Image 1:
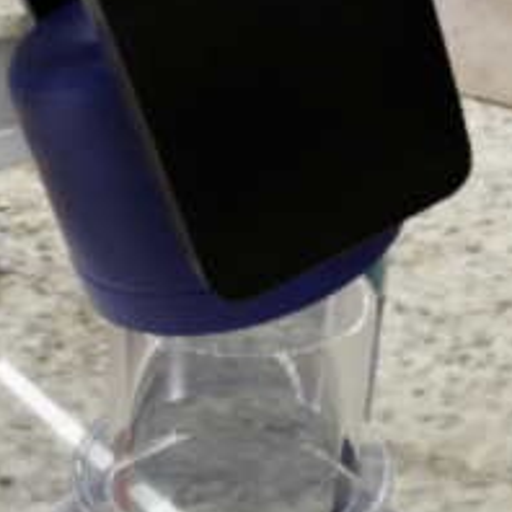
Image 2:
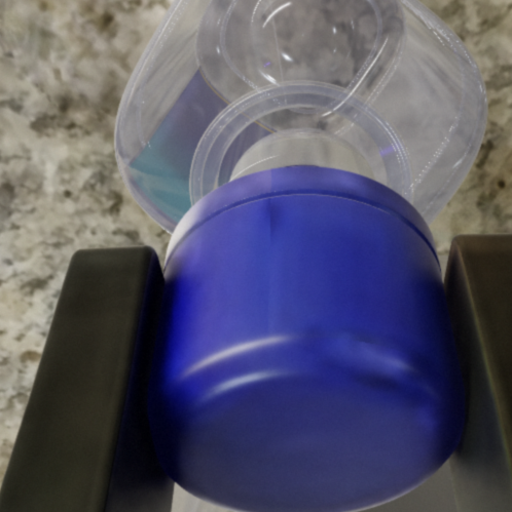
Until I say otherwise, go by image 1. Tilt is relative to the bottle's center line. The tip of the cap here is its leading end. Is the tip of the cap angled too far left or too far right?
Too far right
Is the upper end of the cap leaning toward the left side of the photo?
Yes
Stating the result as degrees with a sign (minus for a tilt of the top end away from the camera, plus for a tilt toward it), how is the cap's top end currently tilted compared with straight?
+7°
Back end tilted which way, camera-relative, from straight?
Toward the camera.
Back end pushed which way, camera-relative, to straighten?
Away from the camera.
